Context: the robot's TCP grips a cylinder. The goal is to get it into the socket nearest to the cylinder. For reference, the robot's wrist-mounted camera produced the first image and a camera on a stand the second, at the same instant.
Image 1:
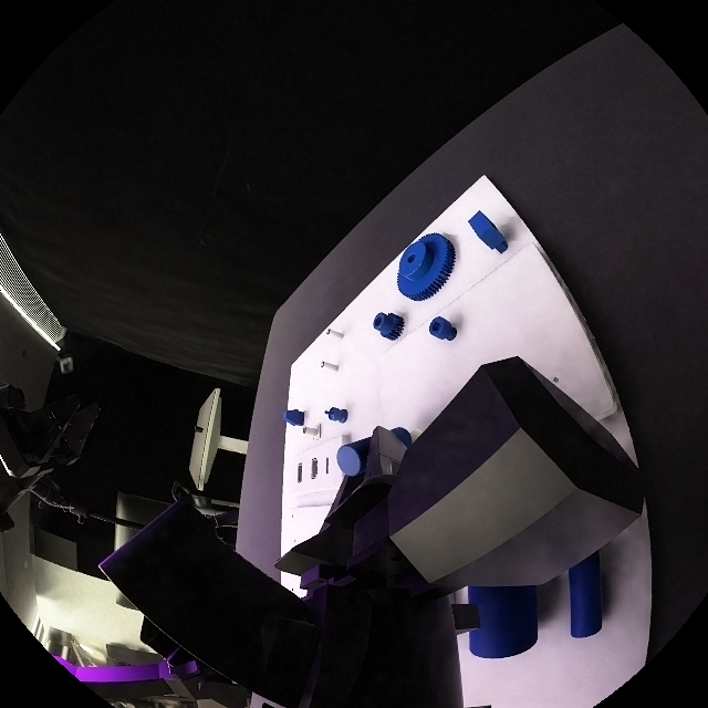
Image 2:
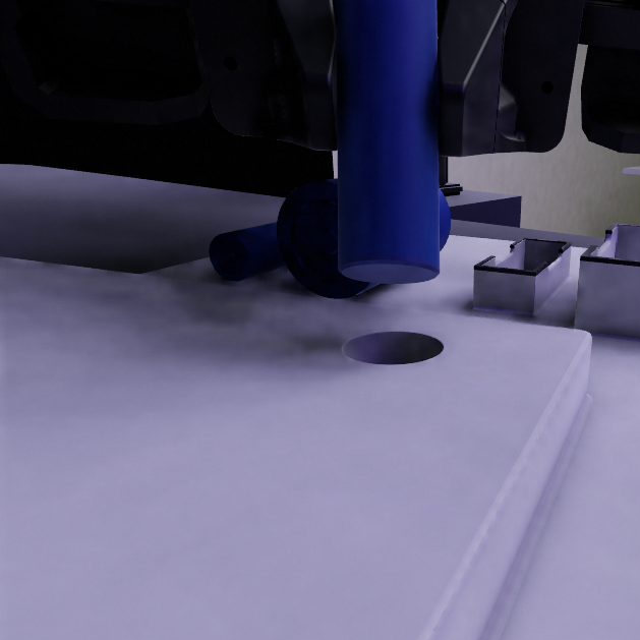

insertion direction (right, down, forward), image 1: [0.83, 0.29, 0.48]
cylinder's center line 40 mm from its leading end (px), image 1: (359, 456)
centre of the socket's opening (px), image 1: (415, 442)
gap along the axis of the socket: 12.4 mm
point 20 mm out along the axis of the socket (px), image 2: (389, 226)
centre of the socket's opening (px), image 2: (393, 346)
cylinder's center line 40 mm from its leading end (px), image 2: (387, 32)
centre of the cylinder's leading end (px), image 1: (401, 439)
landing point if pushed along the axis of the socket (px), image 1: (415, 441)
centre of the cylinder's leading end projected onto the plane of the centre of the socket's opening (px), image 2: (392, 346)
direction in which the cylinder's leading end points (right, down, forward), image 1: [0.65, 0.01, 0.76]
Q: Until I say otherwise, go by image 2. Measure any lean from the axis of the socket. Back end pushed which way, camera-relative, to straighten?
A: Toward the camera.
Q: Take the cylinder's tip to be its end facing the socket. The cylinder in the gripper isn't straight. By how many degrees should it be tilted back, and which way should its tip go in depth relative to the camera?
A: 25°, tip away from the camera
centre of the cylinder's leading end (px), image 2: (389, 274)
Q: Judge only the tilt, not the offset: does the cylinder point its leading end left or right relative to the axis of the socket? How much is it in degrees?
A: left, 1°
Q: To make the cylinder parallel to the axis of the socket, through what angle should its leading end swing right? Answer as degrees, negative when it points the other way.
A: 1
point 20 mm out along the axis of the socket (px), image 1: (391, 438)
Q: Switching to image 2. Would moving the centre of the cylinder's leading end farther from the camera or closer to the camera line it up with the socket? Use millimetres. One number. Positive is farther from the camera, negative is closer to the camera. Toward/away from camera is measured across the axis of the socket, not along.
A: 0.3
